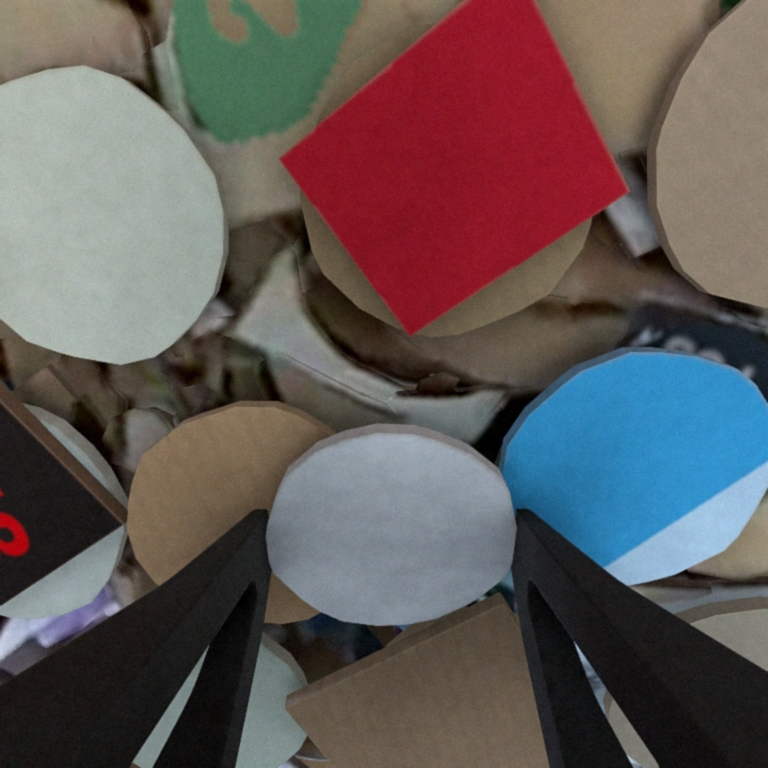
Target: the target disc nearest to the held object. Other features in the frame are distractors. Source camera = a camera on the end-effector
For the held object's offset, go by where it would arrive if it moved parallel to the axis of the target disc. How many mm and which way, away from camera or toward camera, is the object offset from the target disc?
7.4 mm toward the camera.

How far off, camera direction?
7.4 mm too close to the camera.

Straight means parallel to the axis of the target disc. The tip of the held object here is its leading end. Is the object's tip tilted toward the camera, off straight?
Yes.

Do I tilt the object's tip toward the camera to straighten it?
No.

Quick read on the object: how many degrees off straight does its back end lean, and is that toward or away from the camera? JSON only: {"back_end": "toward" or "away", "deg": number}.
{"back_end": "away", "deg": 6}

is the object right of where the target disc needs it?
yes

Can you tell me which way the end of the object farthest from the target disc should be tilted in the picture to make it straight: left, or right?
Left

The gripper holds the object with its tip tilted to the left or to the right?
The tip is tilted to the left.

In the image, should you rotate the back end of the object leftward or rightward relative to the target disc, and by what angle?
Leftward, 2°
